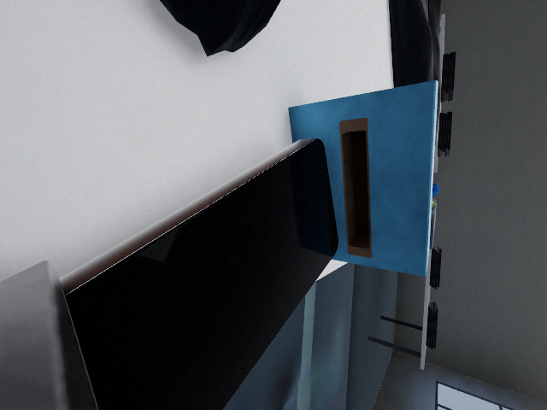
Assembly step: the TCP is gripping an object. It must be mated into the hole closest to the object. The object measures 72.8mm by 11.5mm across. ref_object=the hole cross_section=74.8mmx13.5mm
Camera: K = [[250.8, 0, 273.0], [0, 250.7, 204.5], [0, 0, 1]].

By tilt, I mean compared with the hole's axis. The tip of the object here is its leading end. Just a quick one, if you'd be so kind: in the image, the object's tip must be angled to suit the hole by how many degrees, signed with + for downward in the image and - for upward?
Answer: +9°

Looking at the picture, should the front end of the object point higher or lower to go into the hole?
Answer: lower

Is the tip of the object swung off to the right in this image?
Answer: Yes.

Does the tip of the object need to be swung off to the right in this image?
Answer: No.

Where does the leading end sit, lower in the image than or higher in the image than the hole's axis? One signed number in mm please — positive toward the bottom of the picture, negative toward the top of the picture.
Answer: -1.0
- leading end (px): [323, 196]
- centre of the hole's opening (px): [356, 193]
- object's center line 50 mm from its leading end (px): [273, 245]
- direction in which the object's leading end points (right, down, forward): [0.59, -0.47, 0.65]
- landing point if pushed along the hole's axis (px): [333, 187]
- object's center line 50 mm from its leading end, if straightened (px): [280, 233]
